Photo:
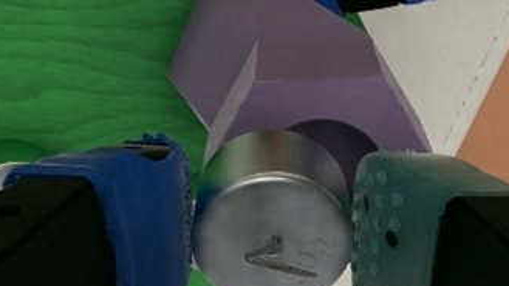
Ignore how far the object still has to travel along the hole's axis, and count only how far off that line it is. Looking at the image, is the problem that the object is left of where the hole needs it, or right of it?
It's left of it.
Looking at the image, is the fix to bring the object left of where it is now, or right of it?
The fix is to bring it right.
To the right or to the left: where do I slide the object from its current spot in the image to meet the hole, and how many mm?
To the right, 8.7 mm
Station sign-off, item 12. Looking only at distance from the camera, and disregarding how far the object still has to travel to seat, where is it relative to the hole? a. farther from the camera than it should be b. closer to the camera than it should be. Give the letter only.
b
